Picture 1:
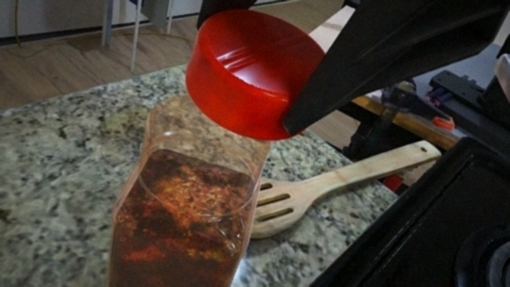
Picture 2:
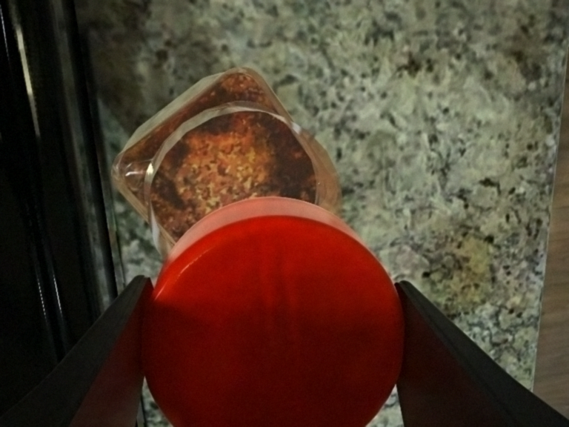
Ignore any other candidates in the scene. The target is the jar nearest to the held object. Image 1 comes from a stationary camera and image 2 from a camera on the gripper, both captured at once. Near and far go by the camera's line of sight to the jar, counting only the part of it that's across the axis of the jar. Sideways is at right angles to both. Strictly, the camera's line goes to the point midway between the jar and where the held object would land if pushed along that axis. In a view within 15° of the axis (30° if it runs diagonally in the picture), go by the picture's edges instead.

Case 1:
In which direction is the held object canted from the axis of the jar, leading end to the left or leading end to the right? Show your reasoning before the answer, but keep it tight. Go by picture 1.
Leading end at x=251, y=90
20 mm back along its center line: x=267, y=53
If it were straight, that would be at x=265, y=49
The difference has a component of 3.2 px to the right
At about 2.53 px/mm, that's 3.2 / 2.53 = 1.3 mm
Its back end leans asin(1.3 / 20) = 4° that way, so its leading end points to the left
So: left
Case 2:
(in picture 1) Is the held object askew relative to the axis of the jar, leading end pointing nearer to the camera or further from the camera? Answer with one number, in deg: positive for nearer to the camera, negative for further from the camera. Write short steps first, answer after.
If it were straight, the held object would be seen about 60° from end-on
It's seen about 52° from end-on
Its back end leans 60 - 52 = 8° nearer to the camera, so its leading end points further from the camera
So: -8
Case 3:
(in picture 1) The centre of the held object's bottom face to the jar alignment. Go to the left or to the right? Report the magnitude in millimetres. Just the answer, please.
11.6 mm left
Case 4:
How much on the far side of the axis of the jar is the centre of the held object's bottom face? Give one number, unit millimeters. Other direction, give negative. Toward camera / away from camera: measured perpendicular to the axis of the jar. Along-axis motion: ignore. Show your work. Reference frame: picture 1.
Picture 1: leading end at x=251, y=90, jar at x=210, y=129
Picture 2: leading end at x=270, y=309, jar at x=250, y=211
Let g be the gap along the axis, d the offset away from picture 1's camera, and s the offset to the right in picture 1
s ≈ 11.6 mm
In picture 1 it looks 20.4 mm out along the axis: 0.8 g + 0.6 d - 0.02 s = 20.4
In picture 2 it looks 23.2 mm out along the axis: 0.29 g + 0.95 d + 0.12 s = 23.2
Solving: g = 11.1 mm, d = 19.6 mm
So: 19.6
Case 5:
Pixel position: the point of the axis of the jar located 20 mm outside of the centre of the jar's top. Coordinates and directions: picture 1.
x=221, y=88
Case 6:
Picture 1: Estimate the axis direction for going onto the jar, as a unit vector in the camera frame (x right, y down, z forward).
[-0.27, 0.75, 0.60]
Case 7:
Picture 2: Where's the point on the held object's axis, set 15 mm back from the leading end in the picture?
x=274, y=335
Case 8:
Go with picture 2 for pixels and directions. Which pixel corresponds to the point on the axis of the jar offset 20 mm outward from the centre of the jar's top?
x=264, y=233
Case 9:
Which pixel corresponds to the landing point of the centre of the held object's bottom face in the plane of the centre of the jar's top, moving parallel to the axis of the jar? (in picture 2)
x=261, y=291
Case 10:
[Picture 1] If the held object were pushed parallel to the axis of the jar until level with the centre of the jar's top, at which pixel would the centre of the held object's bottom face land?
x=244, y=111
